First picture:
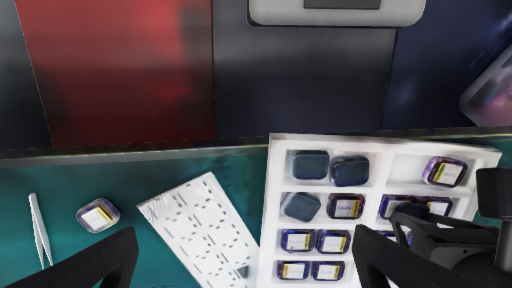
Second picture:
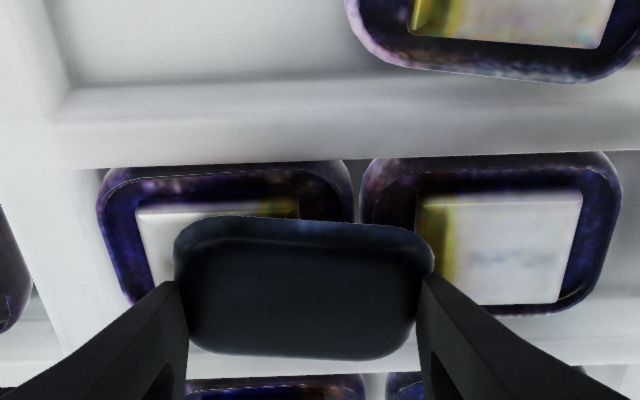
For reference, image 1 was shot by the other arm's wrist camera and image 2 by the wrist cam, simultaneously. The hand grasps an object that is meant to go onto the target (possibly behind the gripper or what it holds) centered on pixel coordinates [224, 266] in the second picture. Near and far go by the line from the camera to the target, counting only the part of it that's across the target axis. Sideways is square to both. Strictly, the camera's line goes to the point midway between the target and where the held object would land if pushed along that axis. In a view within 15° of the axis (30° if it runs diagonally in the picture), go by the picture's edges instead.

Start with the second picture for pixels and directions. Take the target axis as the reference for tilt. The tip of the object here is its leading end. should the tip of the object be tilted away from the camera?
yes
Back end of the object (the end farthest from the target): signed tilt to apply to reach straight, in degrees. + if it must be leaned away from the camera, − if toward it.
-7°
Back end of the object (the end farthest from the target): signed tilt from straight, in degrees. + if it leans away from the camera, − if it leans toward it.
7°
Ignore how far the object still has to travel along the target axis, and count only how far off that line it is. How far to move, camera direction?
1.5 mm toward the camera.
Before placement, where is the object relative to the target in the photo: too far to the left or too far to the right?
It's too far to the right.
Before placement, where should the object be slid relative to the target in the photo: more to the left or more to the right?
It should be slid more to the left.
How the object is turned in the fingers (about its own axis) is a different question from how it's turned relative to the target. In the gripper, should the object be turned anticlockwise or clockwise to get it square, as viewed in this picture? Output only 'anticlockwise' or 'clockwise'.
anticlockwise
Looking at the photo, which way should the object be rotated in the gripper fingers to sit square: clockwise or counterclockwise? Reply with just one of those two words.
counterclockwise
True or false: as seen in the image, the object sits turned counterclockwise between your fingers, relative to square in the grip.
False
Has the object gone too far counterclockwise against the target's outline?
No
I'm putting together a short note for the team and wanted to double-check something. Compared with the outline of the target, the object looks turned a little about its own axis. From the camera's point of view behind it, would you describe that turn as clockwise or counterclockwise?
Clockwise
